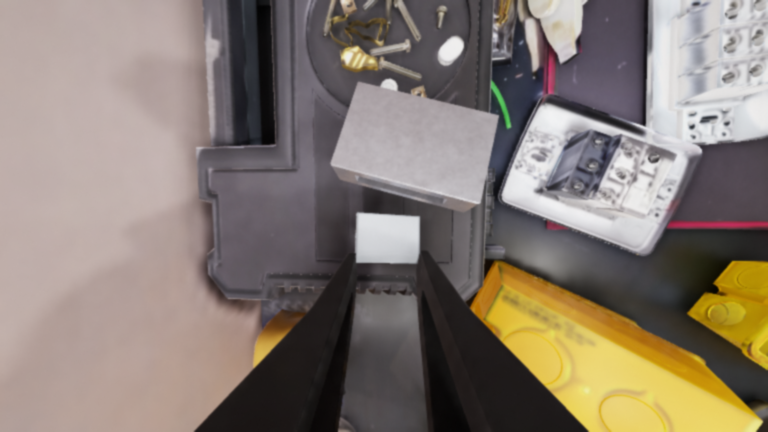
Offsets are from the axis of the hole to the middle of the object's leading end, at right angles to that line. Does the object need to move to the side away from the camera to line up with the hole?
No
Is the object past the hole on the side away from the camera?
Yes
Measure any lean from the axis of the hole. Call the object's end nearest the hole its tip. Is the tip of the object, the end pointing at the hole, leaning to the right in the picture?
No
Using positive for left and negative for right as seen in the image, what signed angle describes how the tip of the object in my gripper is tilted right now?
14°
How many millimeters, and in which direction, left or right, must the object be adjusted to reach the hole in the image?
1.6 mm, right
